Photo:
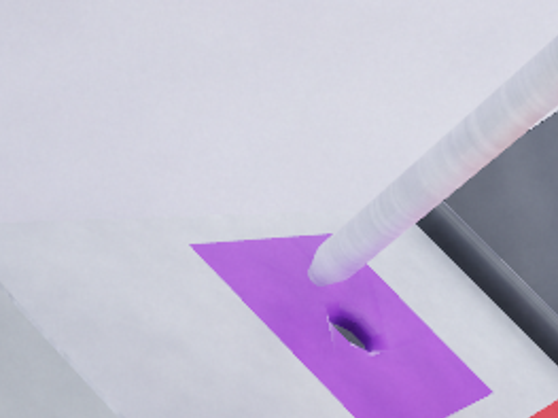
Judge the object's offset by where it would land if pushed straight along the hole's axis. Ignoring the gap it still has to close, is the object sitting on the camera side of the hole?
Yes
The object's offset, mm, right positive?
-7.7 mm
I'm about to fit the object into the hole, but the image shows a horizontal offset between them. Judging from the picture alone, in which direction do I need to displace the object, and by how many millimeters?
Right, 7.7 mm.
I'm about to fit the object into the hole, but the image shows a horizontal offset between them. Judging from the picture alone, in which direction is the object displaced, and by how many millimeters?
Left, 7.7 mm.
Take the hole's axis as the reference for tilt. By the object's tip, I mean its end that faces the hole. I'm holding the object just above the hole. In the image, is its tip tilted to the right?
No
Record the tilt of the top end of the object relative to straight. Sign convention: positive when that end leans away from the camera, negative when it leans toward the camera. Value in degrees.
-20°
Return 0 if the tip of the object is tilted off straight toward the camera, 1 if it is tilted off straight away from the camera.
1
